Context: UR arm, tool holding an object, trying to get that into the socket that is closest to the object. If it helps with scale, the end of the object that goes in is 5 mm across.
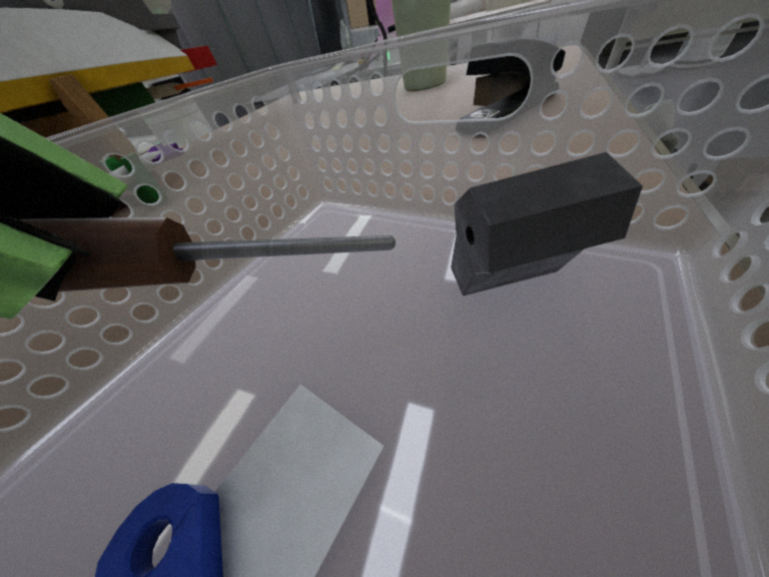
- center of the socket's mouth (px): (469, 235)
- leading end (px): (395, 242)
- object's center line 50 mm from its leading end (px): (228, 249)
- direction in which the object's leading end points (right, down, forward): [0.97, -0.09, 0.23]
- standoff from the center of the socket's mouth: 22.6 mm
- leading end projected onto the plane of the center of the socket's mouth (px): (460, 225)
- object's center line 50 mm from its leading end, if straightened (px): (251, 280)

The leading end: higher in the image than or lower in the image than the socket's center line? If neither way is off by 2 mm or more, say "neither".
higher

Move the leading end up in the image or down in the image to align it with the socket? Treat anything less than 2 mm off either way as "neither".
down

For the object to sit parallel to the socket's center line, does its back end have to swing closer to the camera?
no

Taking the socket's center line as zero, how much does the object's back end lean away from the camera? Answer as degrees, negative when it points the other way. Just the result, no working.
-13

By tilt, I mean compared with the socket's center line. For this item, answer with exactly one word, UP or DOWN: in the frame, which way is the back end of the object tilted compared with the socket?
UP

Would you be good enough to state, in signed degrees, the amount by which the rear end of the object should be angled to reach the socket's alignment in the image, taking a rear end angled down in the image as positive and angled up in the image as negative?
+11°

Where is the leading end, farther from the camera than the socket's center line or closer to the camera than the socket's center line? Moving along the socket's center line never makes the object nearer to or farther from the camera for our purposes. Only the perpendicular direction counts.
farther

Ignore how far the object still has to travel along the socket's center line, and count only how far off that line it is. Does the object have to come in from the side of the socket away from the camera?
Yes
